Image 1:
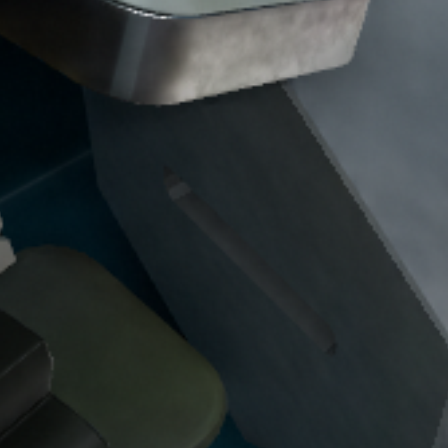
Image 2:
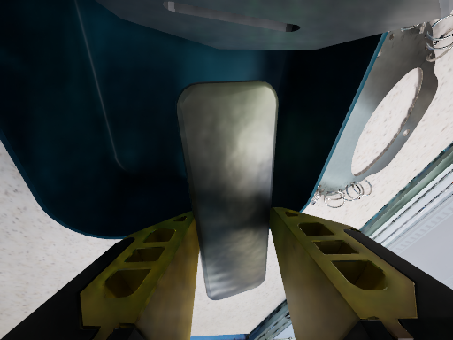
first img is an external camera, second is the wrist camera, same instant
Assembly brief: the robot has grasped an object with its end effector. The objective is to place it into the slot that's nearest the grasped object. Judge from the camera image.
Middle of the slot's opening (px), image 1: x=246, y=259
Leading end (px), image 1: x=153, y=316
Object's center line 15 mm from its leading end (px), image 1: x=81, y=372
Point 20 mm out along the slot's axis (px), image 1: x=147, y=322
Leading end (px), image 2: x=228, y=81
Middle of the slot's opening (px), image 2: x=235, y=18
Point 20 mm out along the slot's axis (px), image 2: x=228, y=84
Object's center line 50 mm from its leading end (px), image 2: x=232, y=190
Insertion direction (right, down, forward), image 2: [0.11, -0.87, -0.48]
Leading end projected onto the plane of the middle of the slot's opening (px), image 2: x=234, y=18
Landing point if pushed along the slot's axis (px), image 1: x=245, y=257

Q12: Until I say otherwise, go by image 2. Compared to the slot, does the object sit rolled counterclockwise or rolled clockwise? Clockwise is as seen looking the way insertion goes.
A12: Clockwise

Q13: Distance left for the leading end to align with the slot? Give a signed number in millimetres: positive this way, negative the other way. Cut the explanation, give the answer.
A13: -0.2

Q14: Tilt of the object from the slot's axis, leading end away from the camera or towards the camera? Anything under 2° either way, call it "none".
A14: Away

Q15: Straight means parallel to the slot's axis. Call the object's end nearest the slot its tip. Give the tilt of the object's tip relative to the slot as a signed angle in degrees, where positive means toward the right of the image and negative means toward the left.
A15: -9°

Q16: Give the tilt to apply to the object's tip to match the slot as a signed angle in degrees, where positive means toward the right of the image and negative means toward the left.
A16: +9°
